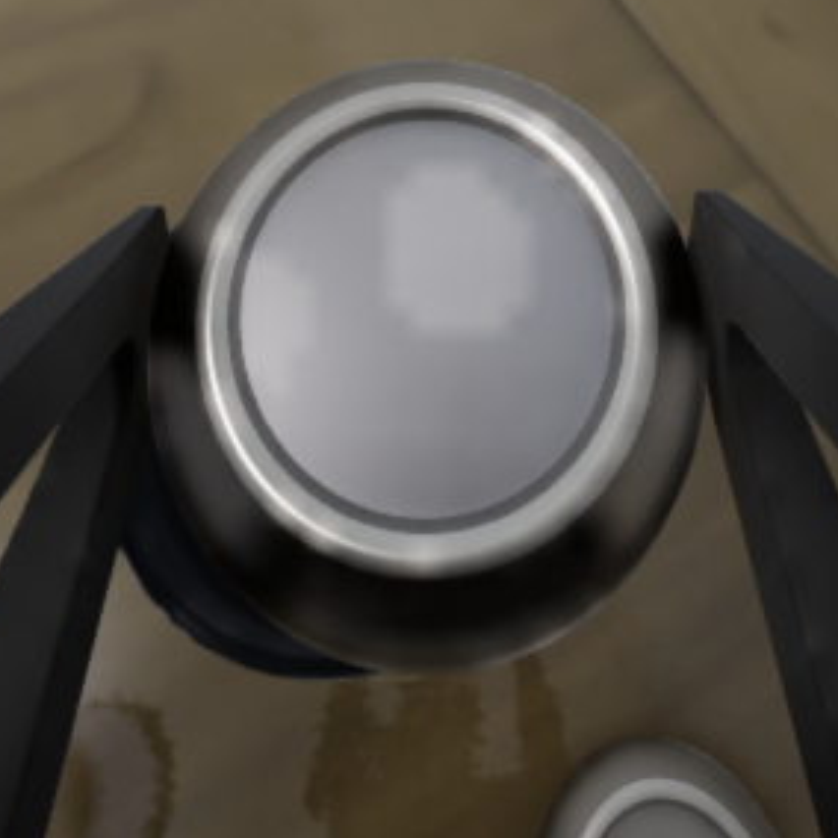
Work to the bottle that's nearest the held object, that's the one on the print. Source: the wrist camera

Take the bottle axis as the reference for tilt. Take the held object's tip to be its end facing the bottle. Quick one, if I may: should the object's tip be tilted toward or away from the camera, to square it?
Toward
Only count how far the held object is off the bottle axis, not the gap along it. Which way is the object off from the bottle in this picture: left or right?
right
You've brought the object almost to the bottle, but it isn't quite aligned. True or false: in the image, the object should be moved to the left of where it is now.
True
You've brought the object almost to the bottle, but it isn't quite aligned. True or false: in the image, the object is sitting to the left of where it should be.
False
